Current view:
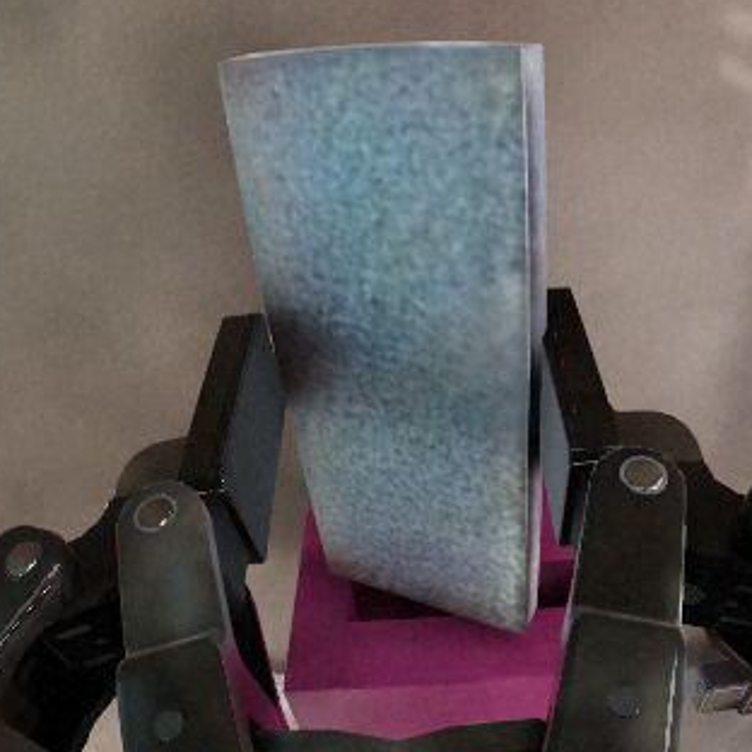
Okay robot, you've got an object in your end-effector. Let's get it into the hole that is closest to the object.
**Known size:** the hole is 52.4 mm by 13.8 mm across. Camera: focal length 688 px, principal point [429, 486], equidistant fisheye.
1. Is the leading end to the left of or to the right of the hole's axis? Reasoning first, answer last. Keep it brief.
Leading end at [429, 590], hole at [466, 590]
Gap along the axis ≈ 1.0 mm
Pushed straight in, it lands at [429, 593]
Its miss has a component of 36.6 px to the left
Scale that way ≈ 4.58 px/mm
Offset = 36.6 / 4.58 = 8.0 mm
=> left

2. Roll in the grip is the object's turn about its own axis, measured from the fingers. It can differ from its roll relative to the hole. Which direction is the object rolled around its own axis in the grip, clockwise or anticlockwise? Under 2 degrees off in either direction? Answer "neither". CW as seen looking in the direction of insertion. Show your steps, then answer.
Across its leading end, its midline runs from [338, 561] to [530, 621]
Square in the fingers, that would run from [323, 597] to [536, 582]
So it's rolled about 27° clockwise
=> clockwise

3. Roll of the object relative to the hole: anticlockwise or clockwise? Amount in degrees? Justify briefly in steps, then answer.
Across its leading end, its midline runs from [338, 561] to [530, 621]
Matched to the hole, that would run from [323, 597] to [536, 582]
So it's rolled about 27° clockwise
=> clockwise, 27 degrees

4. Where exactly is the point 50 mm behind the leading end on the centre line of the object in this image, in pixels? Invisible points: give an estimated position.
[407, 396]

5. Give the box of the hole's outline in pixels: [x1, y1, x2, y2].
[345, 558, 589, 622]

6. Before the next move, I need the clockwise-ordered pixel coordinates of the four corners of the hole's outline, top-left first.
[348, 575], [578, 558], [589, 604], [345, 622]

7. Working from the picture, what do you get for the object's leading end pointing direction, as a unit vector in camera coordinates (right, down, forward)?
[0.07, 0.76, 0.65]

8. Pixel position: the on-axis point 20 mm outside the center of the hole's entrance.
[462, 524]

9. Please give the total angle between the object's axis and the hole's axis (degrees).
0 degrees
